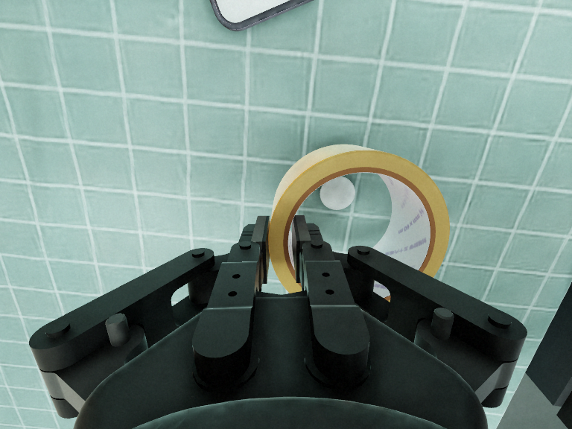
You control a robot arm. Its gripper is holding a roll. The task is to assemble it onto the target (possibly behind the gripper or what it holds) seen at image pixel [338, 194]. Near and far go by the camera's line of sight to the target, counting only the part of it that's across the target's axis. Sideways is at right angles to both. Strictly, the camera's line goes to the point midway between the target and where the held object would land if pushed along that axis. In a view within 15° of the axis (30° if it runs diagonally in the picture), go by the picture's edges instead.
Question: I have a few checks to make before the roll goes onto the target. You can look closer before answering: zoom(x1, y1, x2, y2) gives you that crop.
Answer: zoom(220, 100, 430, 310)
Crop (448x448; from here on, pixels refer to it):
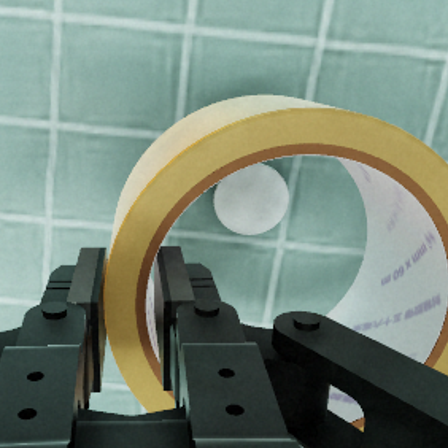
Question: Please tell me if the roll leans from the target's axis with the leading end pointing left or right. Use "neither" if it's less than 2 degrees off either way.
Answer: Left
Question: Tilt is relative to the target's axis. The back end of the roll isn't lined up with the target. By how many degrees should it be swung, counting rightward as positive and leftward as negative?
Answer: -4°
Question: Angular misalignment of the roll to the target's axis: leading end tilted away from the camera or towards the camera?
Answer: Away
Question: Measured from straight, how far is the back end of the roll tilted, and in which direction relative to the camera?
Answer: 4°, toward the camera
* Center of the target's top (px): [252, 201]
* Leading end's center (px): [255, 241]
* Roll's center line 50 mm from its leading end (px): [292, 299]
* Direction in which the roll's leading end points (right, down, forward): [0.00, -0.29, 0.96]
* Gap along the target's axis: 34.2 mm
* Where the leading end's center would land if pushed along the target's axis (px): [242, 208]
